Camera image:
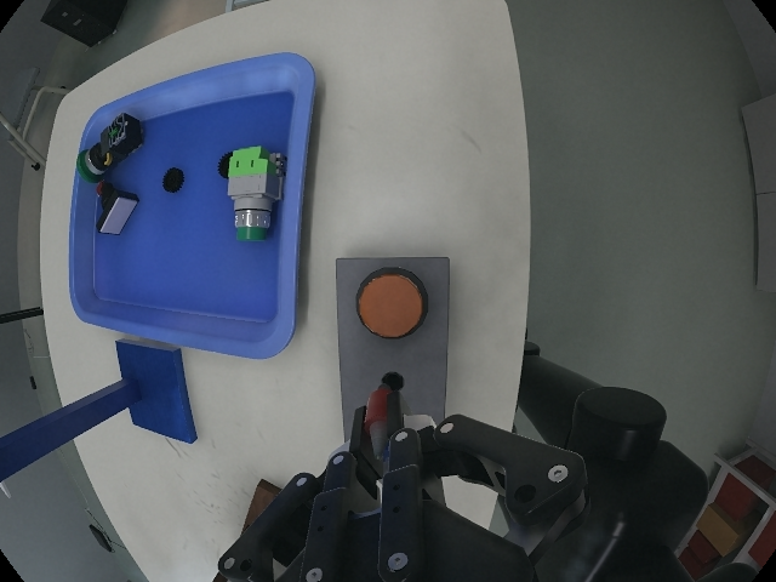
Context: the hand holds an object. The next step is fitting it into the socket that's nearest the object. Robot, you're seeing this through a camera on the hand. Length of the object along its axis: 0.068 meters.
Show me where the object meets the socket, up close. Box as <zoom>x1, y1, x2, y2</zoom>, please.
<zoom>320, 340, 450, 470</zoom>
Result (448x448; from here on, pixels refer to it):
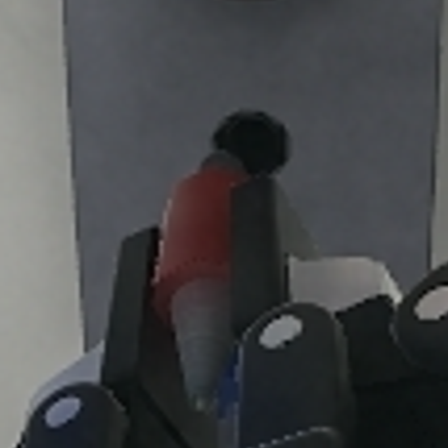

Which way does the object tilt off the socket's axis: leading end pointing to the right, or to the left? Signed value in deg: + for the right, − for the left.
-3

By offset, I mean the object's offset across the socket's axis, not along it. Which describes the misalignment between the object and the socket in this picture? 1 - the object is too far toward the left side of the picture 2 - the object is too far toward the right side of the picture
1

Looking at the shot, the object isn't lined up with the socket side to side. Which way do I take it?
Right

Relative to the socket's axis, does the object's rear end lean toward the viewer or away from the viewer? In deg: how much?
3 degrees away

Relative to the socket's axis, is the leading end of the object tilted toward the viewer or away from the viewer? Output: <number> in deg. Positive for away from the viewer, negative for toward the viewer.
-3

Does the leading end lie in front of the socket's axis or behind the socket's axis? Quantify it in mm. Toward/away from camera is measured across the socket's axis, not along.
2.3 mm in front

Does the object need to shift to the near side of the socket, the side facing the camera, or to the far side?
far

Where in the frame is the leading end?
[222, 162]

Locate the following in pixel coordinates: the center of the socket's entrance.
[251, 146]

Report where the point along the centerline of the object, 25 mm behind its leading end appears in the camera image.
[215, 233]

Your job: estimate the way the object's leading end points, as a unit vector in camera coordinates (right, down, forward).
[0.03, -0.17, 0.98]

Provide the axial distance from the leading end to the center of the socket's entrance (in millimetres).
14.9

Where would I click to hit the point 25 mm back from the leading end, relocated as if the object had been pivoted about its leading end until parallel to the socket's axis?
[207, 225]

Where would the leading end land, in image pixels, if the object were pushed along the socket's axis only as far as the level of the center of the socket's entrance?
[229, 131]
